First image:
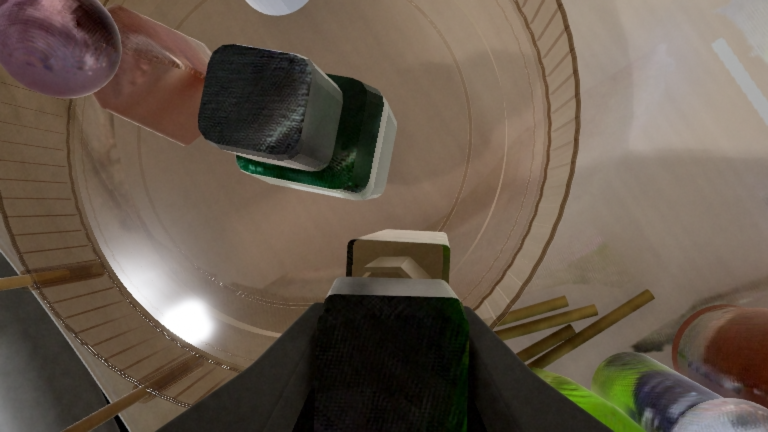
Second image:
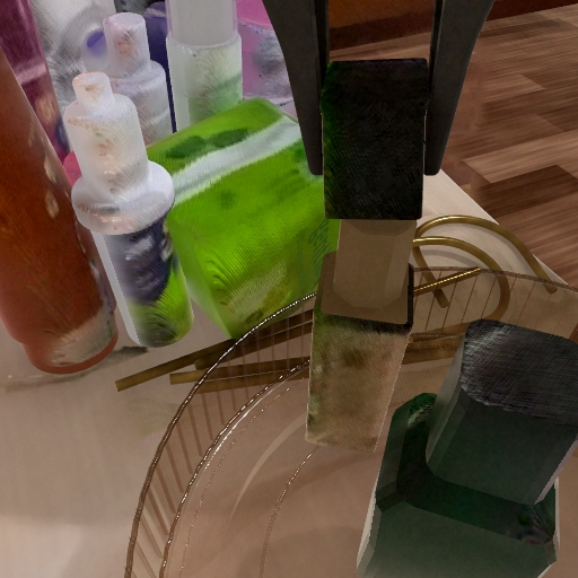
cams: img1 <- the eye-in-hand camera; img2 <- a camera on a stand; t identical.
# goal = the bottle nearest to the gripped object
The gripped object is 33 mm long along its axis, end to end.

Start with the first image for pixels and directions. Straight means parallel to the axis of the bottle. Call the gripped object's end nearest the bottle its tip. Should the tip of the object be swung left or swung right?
It should be swung right.

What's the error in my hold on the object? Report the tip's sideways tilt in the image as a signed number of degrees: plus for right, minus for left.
-7.3°

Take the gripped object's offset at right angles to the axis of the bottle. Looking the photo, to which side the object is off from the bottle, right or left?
Right

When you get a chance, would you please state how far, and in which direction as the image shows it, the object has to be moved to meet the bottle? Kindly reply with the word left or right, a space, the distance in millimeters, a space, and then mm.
left 1.9 mm

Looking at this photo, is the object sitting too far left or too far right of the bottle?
It's sitting too far right.

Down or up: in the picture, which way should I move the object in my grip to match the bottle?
up
